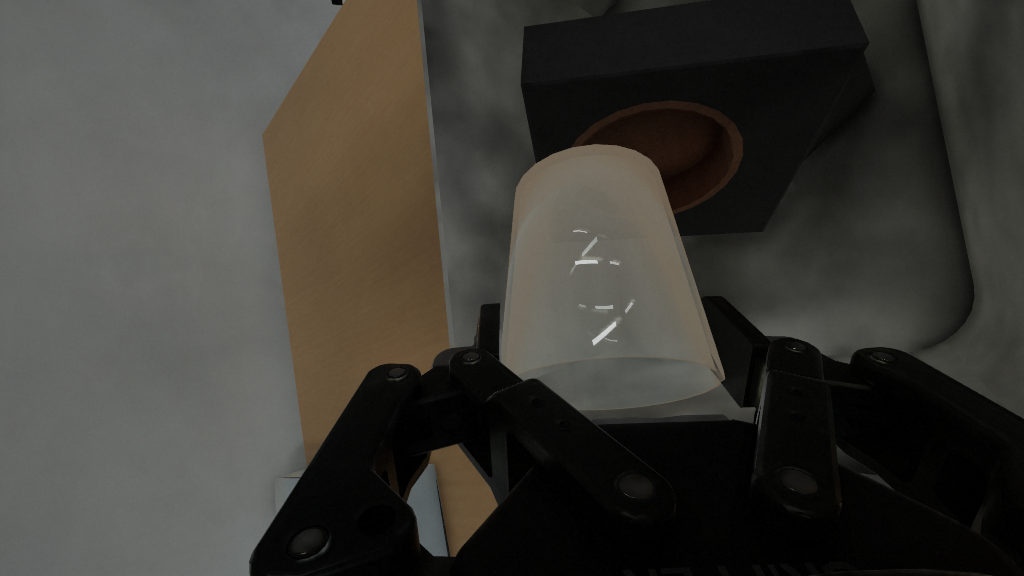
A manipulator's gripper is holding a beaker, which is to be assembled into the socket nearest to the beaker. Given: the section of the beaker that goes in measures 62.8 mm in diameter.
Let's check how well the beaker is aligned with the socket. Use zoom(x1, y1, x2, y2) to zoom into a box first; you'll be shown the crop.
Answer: zoom(350, 30, 770, 450)
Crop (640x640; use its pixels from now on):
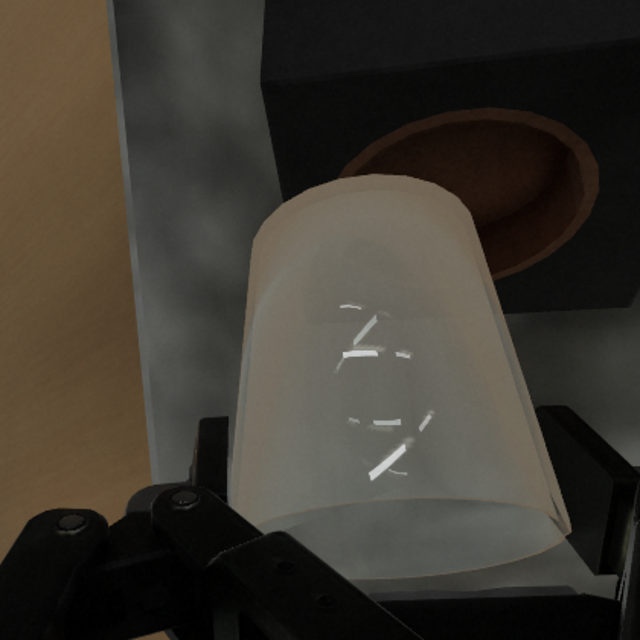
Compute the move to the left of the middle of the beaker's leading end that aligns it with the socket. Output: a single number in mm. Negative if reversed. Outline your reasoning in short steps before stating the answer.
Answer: Leading end at (360, 253), socket at (454, 213)
Gap along the axis ≈ 10.7 mm
Pushed straight in, it lands at (359, 223)
Its miss has a component of 95.5 px to the left
Scale that way ≈ 3.75 px/mm
Offset = 95.5 / 3.75 = 25.5 mm
=> -25.5
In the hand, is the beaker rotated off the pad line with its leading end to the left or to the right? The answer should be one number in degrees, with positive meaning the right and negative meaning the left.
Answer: 1
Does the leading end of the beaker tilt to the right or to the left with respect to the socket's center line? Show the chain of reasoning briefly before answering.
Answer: Leading end at (360, 253)
50 mm back along its center line: (378, 422)
If it were straight, that would be at (365, 421)
The difference has a component of 12.7 px to the right
At about 4.22 px/mm, that's 12.7 / 4.22 = 3.0 mm
Its rear end leans asin(3.0 / 50) = 3° that way, so its leading end points to the left
=> left
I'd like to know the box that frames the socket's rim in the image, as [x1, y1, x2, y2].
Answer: [335, 119, 585, 283]
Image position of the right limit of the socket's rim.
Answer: (583, 198)
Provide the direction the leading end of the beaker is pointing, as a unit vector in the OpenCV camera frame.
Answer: [-0.01, -0.90, 0.44]
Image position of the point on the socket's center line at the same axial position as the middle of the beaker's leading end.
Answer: (458, 245)
